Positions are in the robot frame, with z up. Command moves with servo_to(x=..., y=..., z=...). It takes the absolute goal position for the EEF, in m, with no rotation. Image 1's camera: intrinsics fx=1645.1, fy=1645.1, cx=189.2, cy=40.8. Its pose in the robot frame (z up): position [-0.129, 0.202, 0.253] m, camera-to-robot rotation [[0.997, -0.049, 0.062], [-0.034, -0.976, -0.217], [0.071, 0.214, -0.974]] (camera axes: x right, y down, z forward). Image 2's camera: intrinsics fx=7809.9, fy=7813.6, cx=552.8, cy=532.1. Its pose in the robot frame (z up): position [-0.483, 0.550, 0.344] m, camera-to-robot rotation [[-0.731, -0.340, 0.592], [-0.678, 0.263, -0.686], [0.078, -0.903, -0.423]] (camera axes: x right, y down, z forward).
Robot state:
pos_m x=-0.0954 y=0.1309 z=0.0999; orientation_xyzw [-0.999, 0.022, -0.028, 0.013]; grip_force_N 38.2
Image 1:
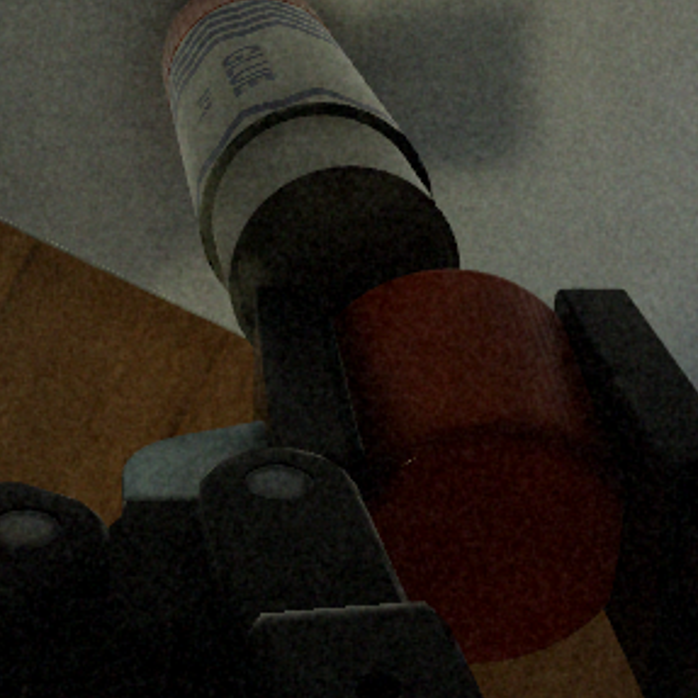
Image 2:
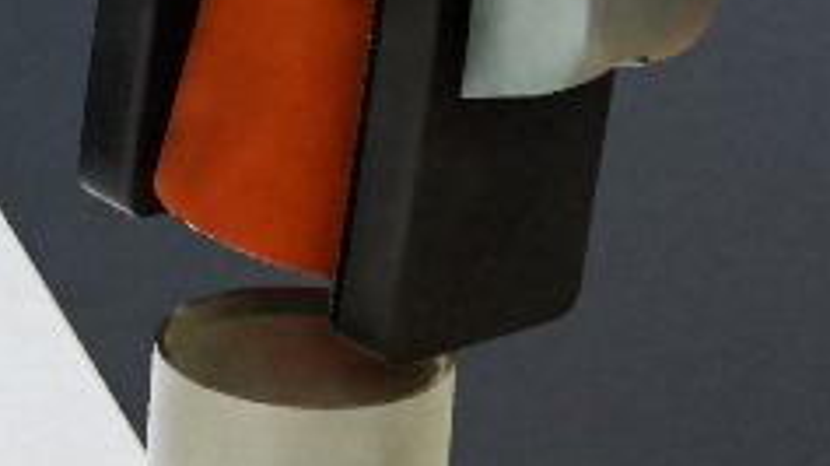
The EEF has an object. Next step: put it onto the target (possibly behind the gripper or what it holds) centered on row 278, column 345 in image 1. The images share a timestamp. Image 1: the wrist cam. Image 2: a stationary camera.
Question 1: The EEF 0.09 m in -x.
servo_to(x=-0.1854, y=0.1309, z=0.0999)
